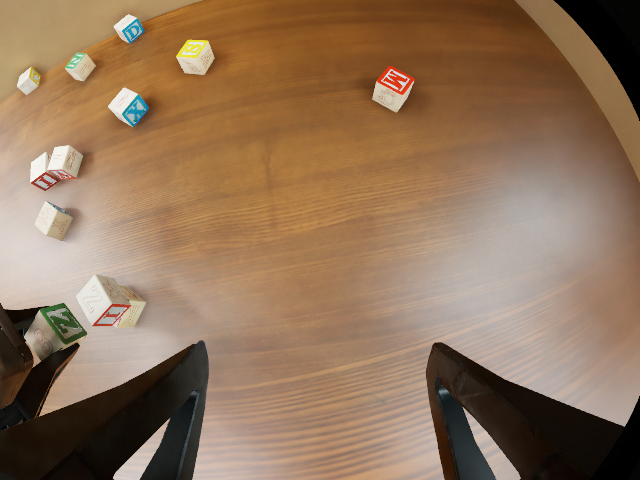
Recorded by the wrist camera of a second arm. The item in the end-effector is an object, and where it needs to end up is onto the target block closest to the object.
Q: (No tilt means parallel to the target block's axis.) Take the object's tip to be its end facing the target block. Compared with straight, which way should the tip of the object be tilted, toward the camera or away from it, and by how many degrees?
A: Toward the camera, 7°
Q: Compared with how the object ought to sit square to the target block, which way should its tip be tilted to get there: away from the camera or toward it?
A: Toward it
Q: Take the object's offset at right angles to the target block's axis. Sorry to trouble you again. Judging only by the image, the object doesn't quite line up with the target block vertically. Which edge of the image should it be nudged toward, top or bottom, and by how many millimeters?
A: Top, 24.0 mm
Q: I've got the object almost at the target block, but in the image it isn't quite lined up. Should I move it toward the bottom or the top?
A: top
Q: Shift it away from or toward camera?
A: Toward
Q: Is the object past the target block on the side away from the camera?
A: Yes
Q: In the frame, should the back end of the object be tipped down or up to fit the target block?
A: up
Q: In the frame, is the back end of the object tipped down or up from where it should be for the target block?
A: down
